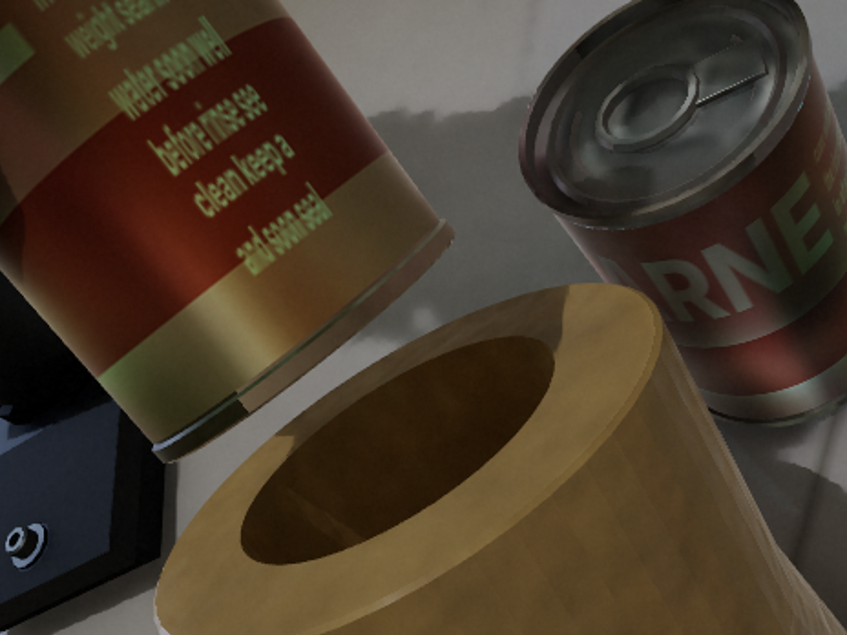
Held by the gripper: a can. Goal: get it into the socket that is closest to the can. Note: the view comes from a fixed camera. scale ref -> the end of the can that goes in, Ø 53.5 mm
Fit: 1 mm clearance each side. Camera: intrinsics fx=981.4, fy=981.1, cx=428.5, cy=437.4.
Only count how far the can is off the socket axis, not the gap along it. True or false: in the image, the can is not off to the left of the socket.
False

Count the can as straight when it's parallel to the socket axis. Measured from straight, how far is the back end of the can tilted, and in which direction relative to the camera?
7.5°, away from the camera

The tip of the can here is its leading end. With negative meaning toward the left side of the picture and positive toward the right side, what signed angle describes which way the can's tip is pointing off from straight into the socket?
+4.9°
